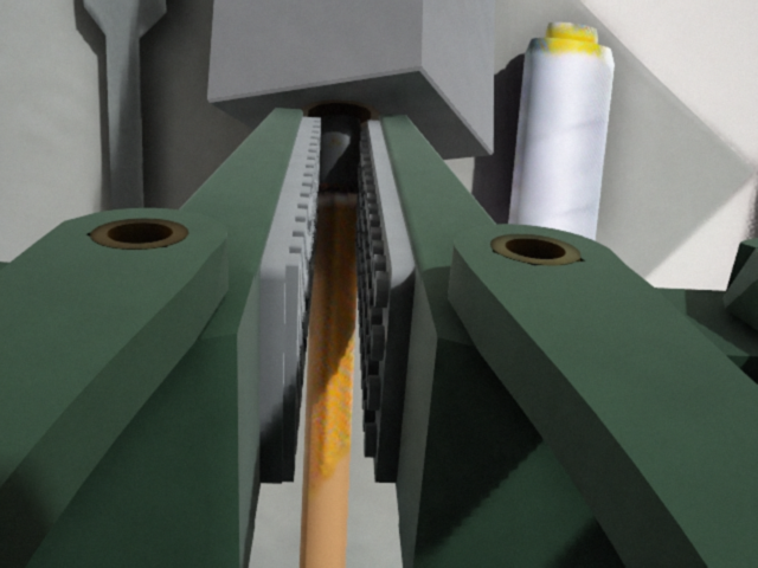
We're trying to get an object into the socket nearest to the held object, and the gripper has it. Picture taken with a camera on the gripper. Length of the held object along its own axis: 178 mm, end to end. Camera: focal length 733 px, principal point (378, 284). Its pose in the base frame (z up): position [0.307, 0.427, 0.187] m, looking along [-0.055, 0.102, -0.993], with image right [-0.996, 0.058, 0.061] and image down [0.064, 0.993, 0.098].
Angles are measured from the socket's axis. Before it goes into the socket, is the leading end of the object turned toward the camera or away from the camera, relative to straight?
toward

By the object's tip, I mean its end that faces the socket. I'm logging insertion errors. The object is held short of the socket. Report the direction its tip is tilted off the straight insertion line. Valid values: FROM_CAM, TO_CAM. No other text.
TO_CAM

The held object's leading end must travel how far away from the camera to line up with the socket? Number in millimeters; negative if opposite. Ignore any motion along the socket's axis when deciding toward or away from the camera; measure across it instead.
2

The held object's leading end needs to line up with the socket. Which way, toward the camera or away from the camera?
away

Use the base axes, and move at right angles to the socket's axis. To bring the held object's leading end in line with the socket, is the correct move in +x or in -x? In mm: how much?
0 mm

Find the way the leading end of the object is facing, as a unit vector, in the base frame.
[-0.10, -0.99, -0.08]

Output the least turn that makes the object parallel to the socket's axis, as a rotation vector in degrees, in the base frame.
[10, -1, 0]

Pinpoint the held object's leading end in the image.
(340, 118)

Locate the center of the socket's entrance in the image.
(339, 114)

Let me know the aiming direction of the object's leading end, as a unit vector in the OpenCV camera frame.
[0.04, -1.00, -0.02]

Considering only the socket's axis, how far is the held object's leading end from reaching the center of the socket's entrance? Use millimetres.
1 mm

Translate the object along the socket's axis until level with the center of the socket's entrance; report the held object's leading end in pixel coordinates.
(341, 111)

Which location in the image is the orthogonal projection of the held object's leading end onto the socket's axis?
(339, 121)
